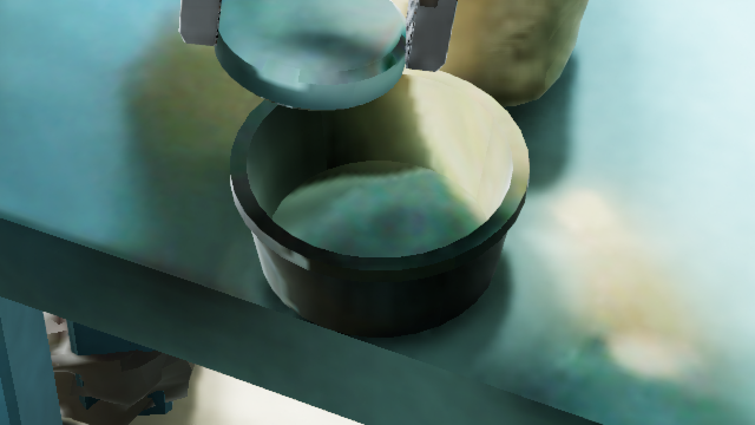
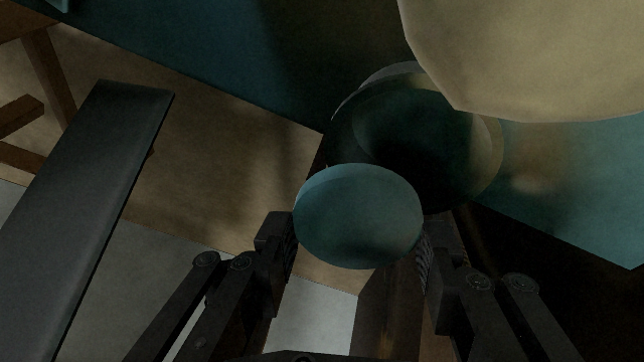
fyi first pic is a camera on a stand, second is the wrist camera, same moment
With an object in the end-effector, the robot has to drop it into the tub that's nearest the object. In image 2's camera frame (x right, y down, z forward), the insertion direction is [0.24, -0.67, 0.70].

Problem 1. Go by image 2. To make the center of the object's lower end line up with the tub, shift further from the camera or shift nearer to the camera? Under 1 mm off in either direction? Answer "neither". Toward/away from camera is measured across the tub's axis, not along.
neither
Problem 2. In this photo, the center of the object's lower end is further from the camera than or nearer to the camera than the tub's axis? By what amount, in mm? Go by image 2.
0 mm
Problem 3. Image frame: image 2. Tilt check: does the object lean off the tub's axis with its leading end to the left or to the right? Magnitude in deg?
left, 7°
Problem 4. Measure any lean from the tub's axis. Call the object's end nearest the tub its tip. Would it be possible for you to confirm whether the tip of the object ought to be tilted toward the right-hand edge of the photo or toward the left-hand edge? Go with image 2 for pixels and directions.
It ought to be tilted toward the right-hand edge.
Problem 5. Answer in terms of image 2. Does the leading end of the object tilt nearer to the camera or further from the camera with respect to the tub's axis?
further
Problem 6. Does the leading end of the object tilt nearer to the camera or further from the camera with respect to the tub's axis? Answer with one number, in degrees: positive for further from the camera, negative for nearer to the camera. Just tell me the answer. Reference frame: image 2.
5
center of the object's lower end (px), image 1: [309, 56]
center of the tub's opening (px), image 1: [379, 160]
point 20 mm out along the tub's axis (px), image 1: [379, 99]
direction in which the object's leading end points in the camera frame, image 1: [-0.13, 0.75, 0.65]
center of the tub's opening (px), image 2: [406, 159]
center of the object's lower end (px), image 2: [356, 209]
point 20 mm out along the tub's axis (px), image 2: [404, 191]
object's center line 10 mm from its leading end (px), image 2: [355, 230]
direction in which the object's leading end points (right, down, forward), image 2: [0.11, -0.62, 0.78]
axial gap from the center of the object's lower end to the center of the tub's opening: 33 mm
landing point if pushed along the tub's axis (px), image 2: [368, 154]
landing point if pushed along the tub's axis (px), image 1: [312, 158]
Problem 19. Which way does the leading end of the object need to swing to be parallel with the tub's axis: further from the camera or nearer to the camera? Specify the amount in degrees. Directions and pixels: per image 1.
further, 4°
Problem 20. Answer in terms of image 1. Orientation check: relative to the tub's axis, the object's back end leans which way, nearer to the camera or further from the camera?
further
